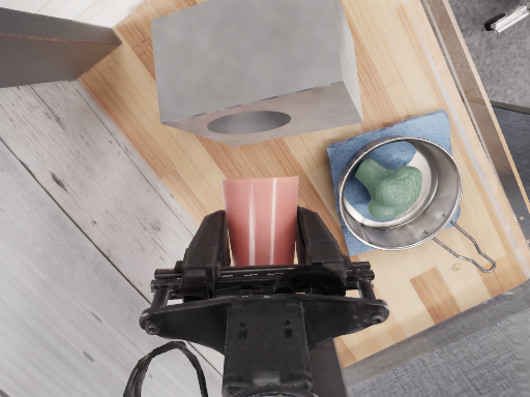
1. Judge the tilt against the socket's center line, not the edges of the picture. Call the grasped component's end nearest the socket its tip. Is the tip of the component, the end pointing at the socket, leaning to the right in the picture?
Yes
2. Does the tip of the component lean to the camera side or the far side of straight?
It leans to the camera side, by 5°.
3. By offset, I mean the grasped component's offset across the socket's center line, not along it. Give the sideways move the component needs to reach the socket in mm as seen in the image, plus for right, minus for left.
-2.5 mm
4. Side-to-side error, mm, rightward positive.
2.5 mm
